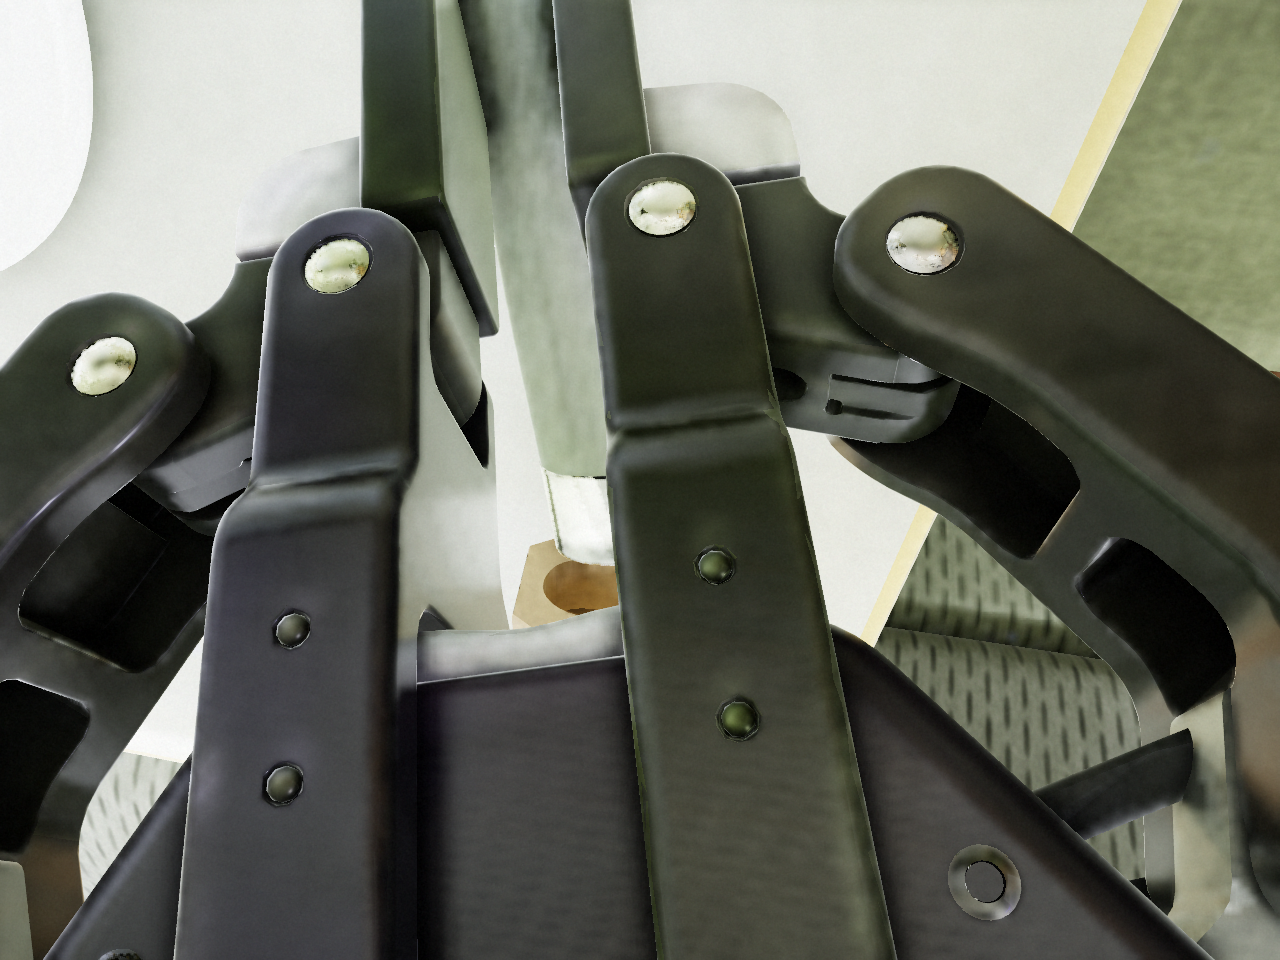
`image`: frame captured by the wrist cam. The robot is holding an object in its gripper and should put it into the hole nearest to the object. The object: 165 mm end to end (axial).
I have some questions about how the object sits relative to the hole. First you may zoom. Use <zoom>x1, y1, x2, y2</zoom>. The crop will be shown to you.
<zoom>200, 20, 890, 710</zoom>
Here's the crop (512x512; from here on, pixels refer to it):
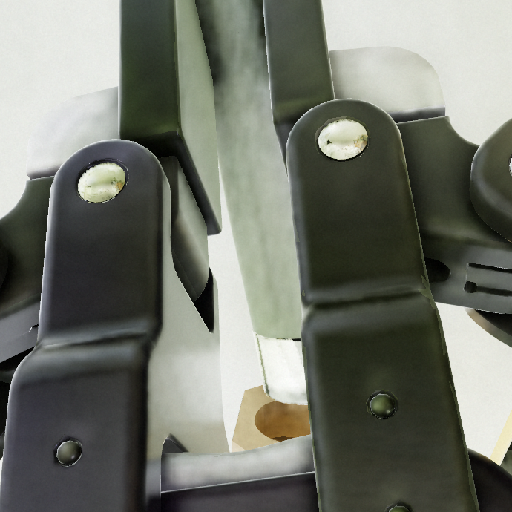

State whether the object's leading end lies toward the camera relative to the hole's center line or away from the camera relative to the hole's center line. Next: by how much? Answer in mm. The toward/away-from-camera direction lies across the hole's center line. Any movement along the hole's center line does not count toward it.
toward, 3.4 mm

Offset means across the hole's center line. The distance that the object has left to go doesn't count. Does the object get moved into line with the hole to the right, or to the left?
left

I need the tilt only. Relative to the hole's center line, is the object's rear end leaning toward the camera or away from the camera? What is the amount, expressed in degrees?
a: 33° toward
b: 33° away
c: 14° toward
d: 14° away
d

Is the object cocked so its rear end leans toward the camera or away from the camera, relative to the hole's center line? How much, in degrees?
away, 14°
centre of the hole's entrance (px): (292, 421)
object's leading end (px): (303, 392)
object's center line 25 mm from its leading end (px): (285, 287)
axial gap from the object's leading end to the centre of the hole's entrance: 15.4 mm
